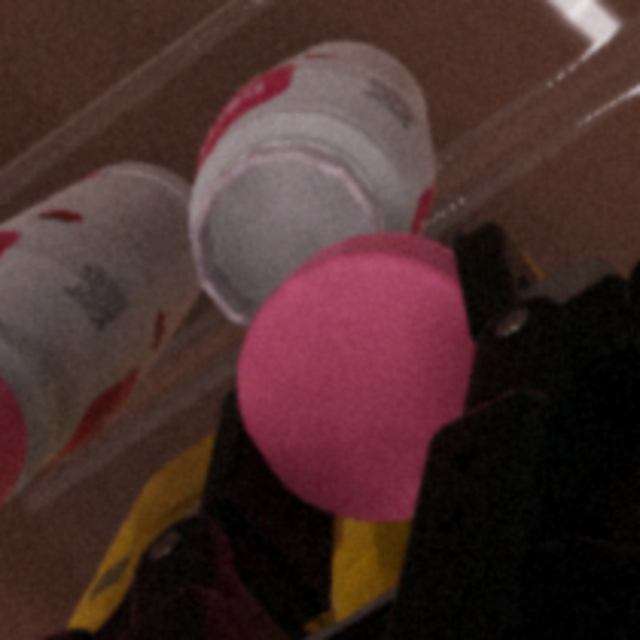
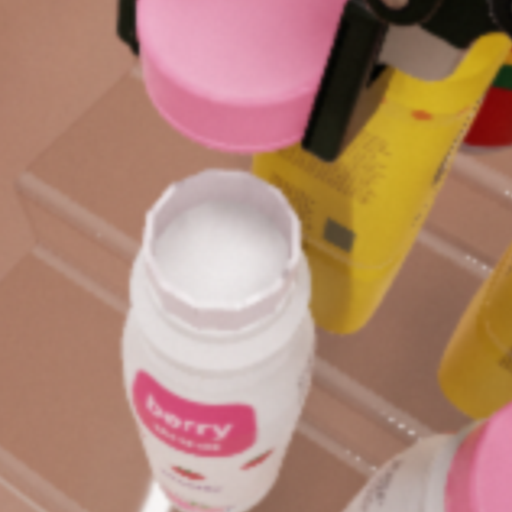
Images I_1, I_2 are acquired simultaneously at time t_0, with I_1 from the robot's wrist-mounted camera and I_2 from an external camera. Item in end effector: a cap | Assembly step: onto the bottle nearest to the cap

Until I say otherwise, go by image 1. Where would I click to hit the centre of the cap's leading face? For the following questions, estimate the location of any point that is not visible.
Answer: (389, 358)
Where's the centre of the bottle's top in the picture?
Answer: (286, 246)
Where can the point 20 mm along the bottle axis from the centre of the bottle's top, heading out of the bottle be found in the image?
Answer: (273, 272)
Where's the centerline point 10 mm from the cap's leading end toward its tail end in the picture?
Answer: (381, 375)
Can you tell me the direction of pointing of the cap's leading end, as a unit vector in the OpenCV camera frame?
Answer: [0.10, -0.18, 0.98]
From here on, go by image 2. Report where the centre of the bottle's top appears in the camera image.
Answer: (223, 235)
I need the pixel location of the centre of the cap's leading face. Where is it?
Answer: (246, 66)
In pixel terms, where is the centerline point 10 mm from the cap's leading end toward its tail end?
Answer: (247, 37)
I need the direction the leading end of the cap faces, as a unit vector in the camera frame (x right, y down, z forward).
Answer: [-0.11, 0.47, 0.88]
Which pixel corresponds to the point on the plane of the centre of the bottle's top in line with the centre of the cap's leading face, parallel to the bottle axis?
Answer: (241, 152)
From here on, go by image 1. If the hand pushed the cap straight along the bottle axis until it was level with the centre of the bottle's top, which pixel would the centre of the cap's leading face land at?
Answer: (392, 306)
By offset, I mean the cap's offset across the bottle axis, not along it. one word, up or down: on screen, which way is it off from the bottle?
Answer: down
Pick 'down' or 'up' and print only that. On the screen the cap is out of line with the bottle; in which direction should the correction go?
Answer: up
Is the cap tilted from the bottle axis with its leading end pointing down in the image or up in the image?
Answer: Down
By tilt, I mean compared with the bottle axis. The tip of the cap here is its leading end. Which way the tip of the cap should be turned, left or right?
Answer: It should be turned to the left.
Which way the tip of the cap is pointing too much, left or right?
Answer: It points too much to the right.
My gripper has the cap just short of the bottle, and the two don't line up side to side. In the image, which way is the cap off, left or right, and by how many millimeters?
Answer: Right, 18.8 mm
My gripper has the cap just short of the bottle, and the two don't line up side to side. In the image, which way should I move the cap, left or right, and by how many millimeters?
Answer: Left, 18.8 mm
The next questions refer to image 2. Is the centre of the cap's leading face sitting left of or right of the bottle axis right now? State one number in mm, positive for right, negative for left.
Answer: 3.2
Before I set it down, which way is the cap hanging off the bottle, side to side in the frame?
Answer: Right
